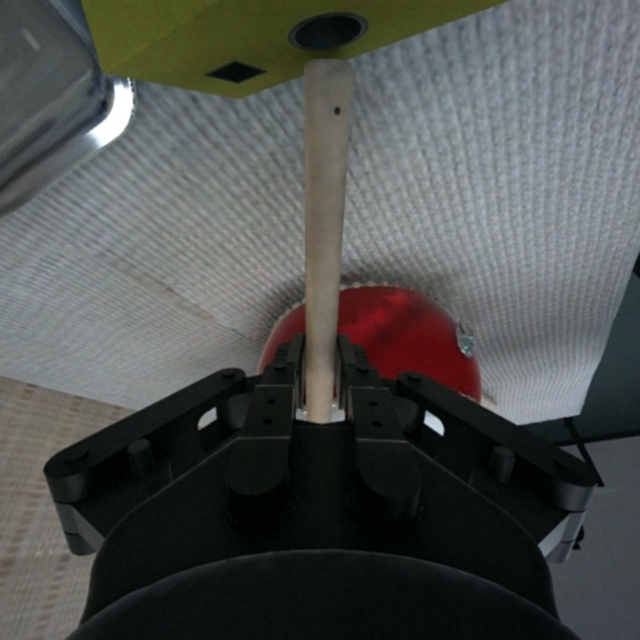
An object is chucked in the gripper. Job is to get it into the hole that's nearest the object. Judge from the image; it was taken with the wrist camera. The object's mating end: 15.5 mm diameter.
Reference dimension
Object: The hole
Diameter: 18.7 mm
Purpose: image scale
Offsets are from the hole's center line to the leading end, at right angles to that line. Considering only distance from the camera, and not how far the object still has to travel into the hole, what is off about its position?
It is too far from the camera
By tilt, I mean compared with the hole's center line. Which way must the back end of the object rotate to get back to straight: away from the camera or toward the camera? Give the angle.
Toward the camera, 9.2°
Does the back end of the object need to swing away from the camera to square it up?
No
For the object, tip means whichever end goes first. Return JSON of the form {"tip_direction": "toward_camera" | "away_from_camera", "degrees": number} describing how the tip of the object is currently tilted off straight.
{"tip_direction": "toward_camera", "degrees": 9.2}
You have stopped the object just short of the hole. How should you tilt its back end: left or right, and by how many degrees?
Right, 7.4°
